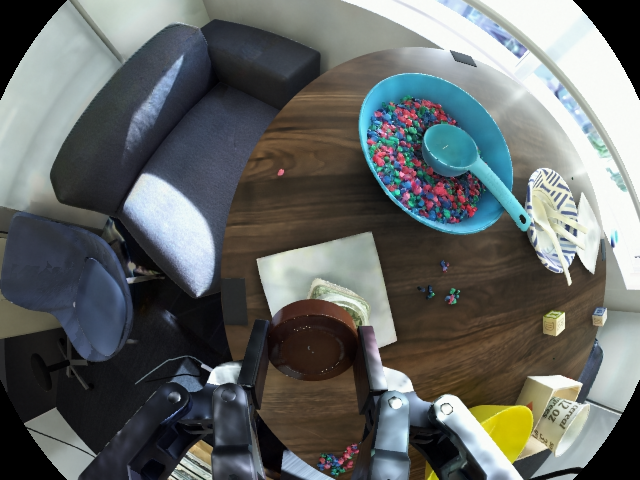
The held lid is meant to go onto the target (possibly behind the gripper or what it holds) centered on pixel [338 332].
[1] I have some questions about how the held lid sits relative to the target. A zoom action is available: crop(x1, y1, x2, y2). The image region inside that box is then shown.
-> crop(200, 190, 420, 410)
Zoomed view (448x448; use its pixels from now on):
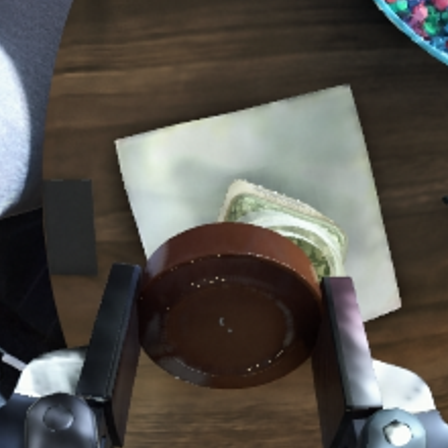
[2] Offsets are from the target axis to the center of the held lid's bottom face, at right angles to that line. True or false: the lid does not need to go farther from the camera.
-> False
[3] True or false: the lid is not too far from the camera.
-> True
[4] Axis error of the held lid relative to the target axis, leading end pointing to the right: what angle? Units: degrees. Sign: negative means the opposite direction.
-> 5
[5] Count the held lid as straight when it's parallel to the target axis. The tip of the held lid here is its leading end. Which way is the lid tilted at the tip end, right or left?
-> Right
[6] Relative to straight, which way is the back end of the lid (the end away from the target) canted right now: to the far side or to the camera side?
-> Far side
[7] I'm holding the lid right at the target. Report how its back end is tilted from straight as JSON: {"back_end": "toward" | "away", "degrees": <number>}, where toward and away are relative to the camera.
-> {"back_end": "away", "degrees": 23}
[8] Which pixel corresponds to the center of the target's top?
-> (281, 290)
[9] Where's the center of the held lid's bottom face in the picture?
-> (229, 297)
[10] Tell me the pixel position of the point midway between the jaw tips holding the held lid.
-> (231, 294)
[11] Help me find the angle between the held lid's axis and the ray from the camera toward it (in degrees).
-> 40
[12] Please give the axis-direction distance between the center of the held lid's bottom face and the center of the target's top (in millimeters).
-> 15.7
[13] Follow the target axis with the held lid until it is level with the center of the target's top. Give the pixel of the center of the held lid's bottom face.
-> (228, 281)
